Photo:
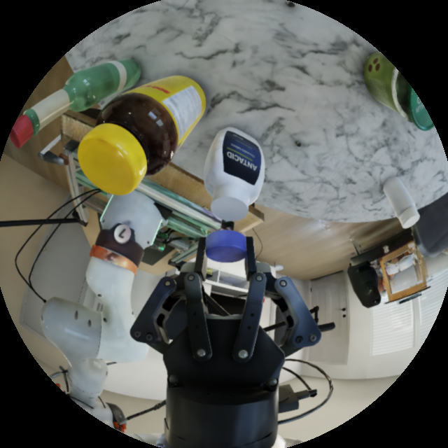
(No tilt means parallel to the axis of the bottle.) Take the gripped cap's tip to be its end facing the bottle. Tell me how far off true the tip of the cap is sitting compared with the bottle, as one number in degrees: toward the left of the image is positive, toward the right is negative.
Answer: 6°
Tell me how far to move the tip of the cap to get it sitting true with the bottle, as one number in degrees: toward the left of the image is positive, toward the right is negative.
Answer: -6°
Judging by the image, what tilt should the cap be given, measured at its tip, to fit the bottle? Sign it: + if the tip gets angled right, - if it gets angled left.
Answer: 6°
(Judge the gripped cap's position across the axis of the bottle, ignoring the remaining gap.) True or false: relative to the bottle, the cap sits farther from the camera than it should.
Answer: True
